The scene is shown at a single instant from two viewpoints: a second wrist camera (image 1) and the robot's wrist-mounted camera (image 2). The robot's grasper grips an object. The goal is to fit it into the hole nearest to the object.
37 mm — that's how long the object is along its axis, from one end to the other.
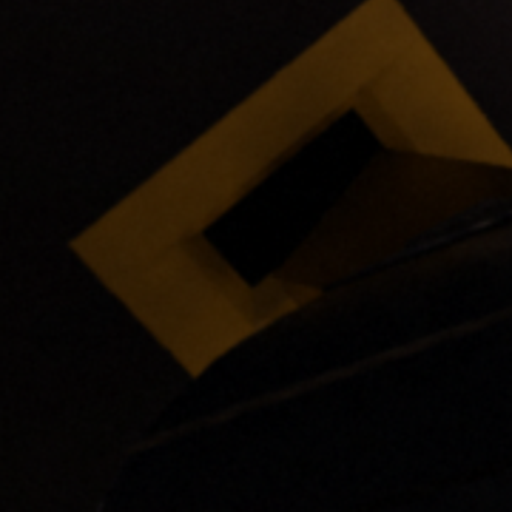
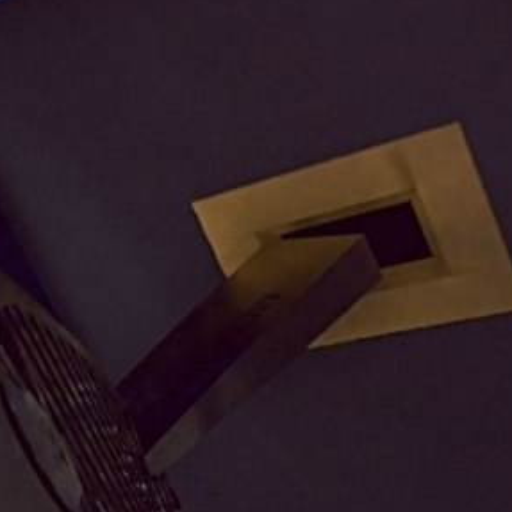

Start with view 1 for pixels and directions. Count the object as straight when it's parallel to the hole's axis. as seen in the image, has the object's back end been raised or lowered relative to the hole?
it's been raised.

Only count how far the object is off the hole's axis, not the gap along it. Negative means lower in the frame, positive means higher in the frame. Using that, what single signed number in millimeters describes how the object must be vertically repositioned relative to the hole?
+1 mm

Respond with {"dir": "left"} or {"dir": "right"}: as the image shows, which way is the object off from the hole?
{"dir": "right"}

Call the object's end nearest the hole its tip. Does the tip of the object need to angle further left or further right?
Further right

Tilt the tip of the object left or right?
Right

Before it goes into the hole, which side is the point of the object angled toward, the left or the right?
It's angled toward the left.
